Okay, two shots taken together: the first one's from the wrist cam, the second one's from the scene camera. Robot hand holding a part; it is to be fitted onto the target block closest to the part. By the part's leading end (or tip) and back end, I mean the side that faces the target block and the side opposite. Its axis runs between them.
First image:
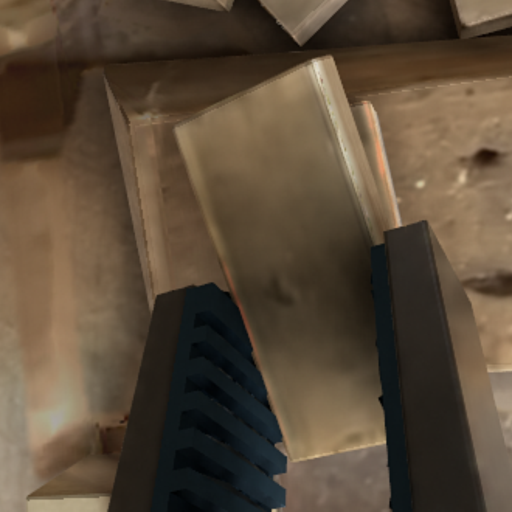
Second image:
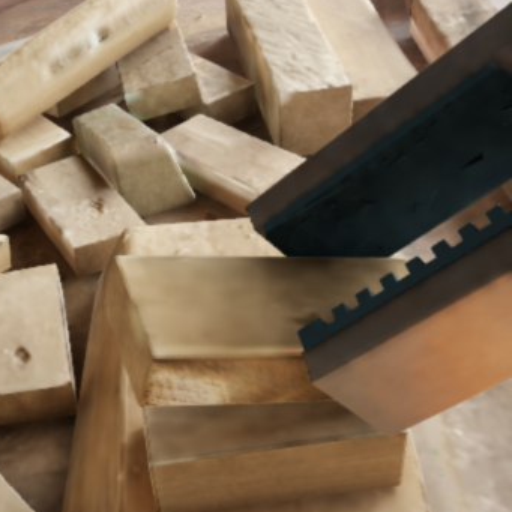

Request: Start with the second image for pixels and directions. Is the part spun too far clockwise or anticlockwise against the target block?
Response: anticlockwise
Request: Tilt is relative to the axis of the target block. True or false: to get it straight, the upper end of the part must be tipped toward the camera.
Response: False
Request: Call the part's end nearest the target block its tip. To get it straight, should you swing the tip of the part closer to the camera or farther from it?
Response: closer
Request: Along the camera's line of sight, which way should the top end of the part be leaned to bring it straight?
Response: Away from the camera
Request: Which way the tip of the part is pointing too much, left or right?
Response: It points too much to the left.
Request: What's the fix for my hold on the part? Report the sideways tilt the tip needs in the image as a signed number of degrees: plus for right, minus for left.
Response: 17°
